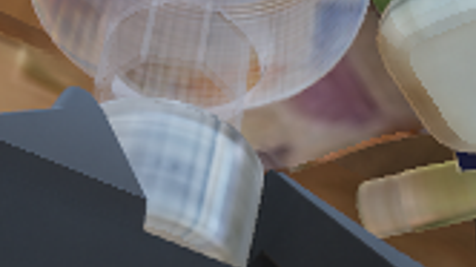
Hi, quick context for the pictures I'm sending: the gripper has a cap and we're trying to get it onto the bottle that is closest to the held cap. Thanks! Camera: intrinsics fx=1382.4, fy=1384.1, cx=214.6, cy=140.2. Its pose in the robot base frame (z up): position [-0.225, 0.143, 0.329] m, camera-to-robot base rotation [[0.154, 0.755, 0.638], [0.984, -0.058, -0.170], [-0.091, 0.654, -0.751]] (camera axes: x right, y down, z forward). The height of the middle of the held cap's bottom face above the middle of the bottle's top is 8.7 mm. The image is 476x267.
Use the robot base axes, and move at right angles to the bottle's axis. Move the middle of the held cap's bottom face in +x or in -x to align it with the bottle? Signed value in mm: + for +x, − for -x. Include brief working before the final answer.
Move right ≈ -0.7 mm, along [0.31, 0.95, 0.00]
Move away from the camera ≈ 0.8 mm, along [0.95, -0.31, 0.00]
x: -0.7 × 0.31 + 0.8 × 0.95 = 0.5 mm
Final answer: 0.5

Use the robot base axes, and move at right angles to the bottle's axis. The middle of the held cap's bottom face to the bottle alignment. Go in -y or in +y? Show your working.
Move right ≈ -0.7 mm, along [0.31, 0.95, 0.00]
Move away from the camera ≈ 0.8 mm, along [0.95, -0.31, 0.00]
y: -0.7 × 0.95 + 0.8 × -0.31 = -0.9 mm
Final answer: -y

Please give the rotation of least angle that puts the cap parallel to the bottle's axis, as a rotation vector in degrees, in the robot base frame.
[-6, -12, 0]

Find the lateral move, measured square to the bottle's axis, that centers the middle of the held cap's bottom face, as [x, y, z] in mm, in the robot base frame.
[0.5, -0.9, 0.0]

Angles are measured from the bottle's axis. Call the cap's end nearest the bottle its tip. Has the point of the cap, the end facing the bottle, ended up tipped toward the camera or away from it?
Toward the camera

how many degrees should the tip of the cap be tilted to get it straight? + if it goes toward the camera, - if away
-13°

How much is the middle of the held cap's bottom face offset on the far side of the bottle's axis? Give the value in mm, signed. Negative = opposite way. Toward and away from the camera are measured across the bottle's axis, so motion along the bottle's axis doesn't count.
-0.8

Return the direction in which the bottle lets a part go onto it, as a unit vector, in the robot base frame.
[0.00, 0.00, -1.00]
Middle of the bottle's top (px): (167, 116)
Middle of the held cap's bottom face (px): (165, 152)
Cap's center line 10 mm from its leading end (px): (152, 209)
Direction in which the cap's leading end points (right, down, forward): [0.16, -0.80, 0.58]
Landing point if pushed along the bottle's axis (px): (172, 113)
